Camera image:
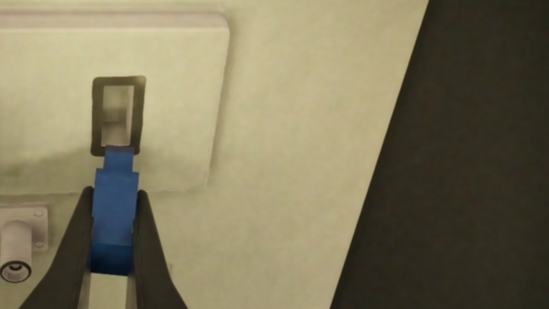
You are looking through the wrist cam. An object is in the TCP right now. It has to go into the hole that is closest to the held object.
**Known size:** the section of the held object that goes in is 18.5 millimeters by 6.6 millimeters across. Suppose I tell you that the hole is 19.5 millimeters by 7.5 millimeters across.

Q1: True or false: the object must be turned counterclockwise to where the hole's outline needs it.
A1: True
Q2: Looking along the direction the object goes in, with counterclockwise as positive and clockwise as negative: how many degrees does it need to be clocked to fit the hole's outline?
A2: 1.6°
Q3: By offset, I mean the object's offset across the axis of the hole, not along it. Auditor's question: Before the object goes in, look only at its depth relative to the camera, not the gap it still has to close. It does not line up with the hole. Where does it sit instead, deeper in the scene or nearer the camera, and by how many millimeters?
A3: Deeper in the scene, 10 mm
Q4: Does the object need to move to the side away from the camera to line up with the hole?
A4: No
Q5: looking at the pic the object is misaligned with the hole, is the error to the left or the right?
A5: to the left
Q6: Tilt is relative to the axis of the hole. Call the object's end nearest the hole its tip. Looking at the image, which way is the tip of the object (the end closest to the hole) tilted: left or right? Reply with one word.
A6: right
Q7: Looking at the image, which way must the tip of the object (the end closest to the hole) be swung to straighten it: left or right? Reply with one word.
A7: left
